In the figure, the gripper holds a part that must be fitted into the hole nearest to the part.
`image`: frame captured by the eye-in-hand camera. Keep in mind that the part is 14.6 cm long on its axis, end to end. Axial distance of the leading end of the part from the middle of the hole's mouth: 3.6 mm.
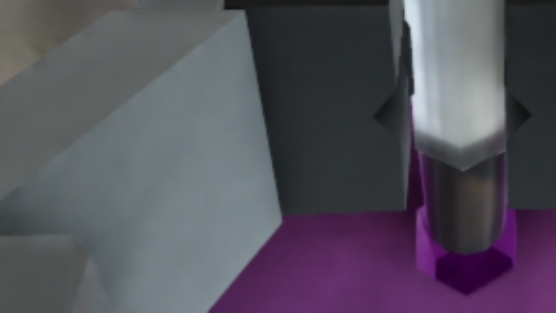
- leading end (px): (466, 228)
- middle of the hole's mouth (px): (466, 237)
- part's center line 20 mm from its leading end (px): (460, 66)
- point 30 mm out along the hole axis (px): (453, 162)
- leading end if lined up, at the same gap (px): (465, 230)
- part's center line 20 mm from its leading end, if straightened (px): (458, 180)
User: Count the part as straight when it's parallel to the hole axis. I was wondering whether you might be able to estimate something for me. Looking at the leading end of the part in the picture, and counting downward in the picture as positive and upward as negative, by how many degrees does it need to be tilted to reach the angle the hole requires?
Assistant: -27°
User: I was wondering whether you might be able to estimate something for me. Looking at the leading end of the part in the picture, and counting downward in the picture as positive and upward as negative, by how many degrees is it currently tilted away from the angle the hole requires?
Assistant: +27°
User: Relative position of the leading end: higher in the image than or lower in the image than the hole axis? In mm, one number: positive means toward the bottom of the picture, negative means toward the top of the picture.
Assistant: -0.1
